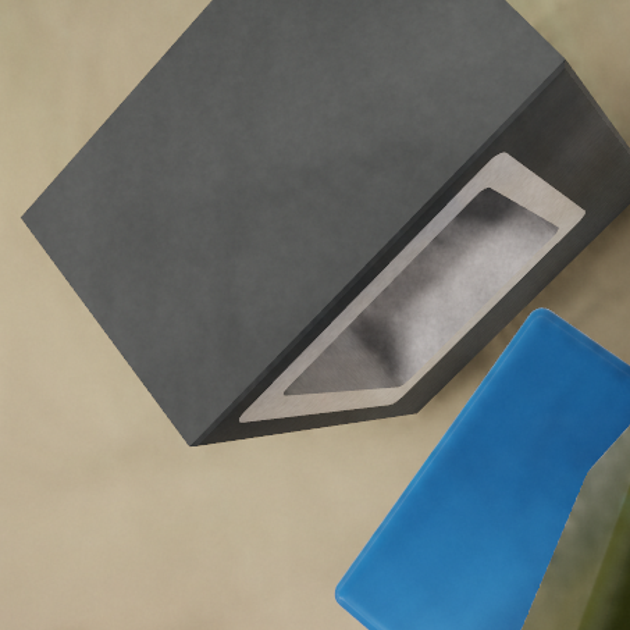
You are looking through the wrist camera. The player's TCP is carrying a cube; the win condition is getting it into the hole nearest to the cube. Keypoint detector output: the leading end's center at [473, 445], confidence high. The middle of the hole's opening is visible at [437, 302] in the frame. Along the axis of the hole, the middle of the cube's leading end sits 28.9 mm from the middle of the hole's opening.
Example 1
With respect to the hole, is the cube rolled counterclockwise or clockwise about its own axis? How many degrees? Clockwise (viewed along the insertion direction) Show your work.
Across its leading end, its midline runs from [385, 570] to [561, 321]
Matched to the hole, that would run from [392, 566] to [557, 320]
So it's rolled about 8° clockwise
Final answer: 8° clockwise
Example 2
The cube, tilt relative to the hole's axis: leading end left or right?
left
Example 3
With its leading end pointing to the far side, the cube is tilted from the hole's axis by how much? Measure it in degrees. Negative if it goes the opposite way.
+1
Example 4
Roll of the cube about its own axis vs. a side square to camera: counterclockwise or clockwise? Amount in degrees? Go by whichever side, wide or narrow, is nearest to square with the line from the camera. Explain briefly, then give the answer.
Across its leading end, its midline runs from [385, 570] to [561, 321]
Square to the camera, that would run from [378, 572] to [563, 326]
So it's rolled about 9° counterclockwise
Final answer: 9° counterclockwise
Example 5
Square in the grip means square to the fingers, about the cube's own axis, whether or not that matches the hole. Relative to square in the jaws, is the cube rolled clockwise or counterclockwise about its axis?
clockwise
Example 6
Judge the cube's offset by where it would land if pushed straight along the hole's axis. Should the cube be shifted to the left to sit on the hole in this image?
No
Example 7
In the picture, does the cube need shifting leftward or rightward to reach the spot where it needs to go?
It needs shifting rightward.
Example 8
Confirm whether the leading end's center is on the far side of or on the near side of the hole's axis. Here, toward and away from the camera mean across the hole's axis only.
near side
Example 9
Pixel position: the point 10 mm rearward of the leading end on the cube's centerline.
[522, 483]
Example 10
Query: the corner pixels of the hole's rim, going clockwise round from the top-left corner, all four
[486, 184], [561, 228], [401, 387], [279, 396]
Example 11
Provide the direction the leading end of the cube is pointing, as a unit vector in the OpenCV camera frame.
[-0.80, -0.56, 0.24]
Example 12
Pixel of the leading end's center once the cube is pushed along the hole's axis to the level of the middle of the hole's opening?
[364, 315]
